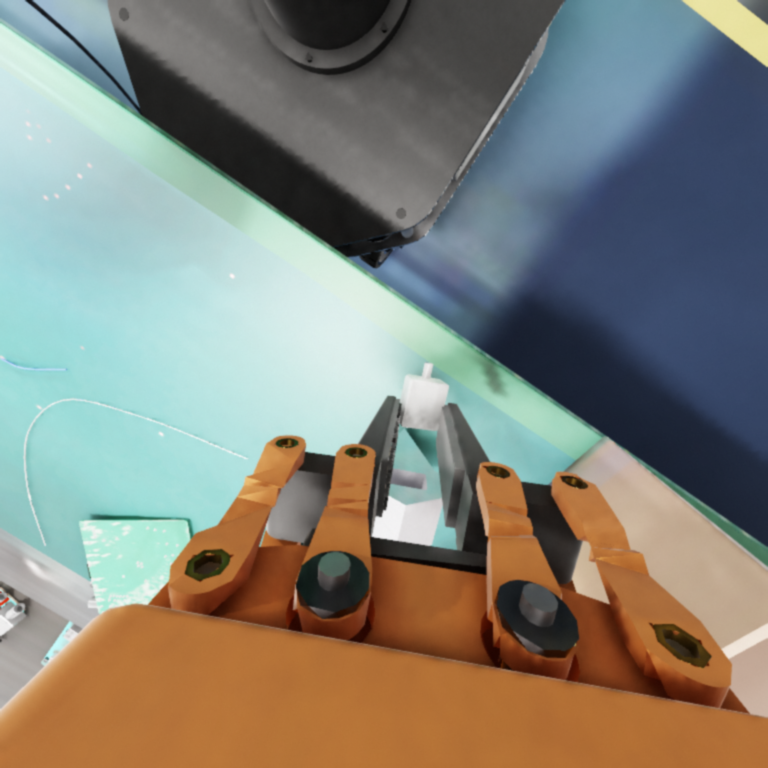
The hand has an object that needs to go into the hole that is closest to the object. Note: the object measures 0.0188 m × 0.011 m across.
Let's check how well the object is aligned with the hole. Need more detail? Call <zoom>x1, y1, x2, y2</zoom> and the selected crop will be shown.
<zoom>310, 300, 510, 500</zoom>
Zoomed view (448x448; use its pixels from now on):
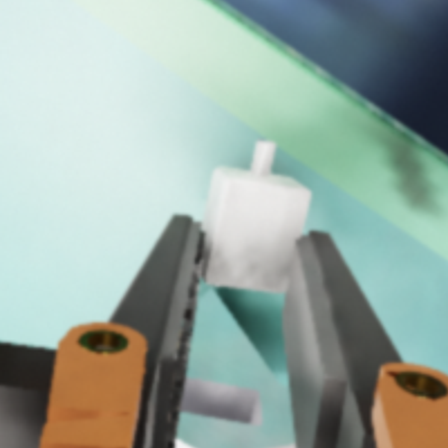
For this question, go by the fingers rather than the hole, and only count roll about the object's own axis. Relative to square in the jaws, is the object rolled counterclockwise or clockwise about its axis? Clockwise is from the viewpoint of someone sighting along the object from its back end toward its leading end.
Counterclockwise
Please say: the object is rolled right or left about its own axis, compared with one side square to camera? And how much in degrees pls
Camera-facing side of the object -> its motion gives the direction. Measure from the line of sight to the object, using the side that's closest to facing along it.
20° right
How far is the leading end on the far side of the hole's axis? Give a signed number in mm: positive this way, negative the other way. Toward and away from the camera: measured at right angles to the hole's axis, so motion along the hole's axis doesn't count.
+3.0
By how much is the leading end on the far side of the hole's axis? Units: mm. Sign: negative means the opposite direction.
+3.0
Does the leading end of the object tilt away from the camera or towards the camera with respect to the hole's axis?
Towards
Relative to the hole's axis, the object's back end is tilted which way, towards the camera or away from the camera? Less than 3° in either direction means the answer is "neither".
Away
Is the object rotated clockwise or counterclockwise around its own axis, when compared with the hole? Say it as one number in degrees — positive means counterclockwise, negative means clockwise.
+13
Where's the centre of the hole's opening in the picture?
(213, 399)
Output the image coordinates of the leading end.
(238, 280)
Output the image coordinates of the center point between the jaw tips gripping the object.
(244, 274)
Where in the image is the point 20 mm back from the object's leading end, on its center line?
(259, 191)
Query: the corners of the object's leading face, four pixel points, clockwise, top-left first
(191, 266), (271, 276), (288, 296), (202, 285)
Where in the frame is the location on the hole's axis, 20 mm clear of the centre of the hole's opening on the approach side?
(231, 318)
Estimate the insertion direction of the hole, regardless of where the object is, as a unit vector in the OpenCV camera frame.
[-0.17, 0.94, 0.30]
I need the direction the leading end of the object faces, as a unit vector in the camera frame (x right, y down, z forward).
[-0.20, 0.96, 0.22]
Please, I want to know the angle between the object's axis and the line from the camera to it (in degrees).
72
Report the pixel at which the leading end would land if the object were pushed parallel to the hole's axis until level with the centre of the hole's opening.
(213, 391)
